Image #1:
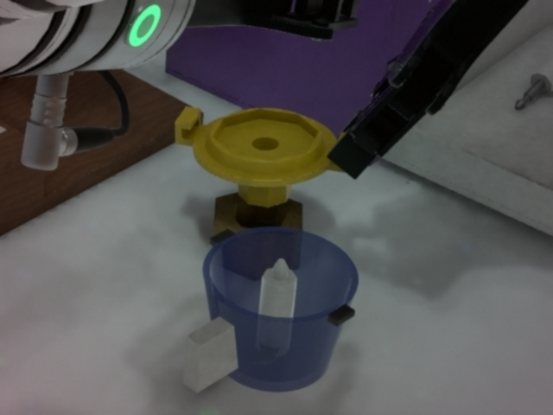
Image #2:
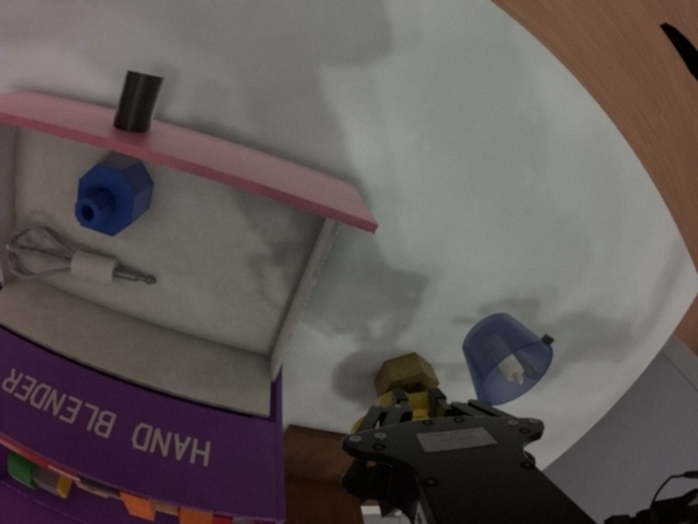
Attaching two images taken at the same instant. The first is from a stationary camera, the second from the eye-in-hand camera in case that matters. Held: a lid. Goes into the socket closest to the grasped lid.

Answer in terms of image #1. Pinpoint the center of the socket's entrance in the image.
(258, 214)
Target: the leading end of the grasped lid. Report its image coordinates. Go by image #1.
(264, 193)
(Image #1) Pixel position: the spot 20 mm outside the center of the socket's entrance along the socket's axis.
(261, 180)
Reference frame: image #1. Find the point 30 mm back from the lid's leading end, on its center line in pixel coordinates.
(265, 139)
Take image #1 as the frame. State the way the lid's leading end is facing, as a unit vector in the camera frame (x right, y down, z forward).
[-0.02, 0.85, 0.52]
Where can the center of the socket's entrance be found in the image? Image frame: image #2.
(410, 393)
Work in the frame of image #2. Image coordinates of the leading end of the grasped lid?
(393, 399)
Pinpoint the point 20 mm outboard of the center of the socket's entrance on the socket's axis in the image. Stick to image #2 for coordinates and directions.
(417, 413)
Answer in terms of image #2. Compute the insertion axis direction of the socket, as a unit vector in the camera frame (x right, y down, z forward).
[-0.15, -0.47, 0.87]
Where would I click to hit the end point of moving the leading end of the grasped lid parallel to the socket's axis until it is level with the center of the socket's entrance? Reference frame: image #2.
(392, 396)
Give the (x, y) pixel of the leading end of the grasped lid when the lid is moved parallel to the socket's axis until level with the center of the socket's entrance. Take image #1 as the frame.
(264, 198)
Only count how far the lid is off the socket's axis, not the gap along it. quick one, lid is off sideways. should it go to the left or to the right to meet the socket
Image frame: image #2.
to the right
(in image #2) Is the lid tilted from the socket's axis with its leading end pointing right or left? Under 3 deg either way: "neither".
Right
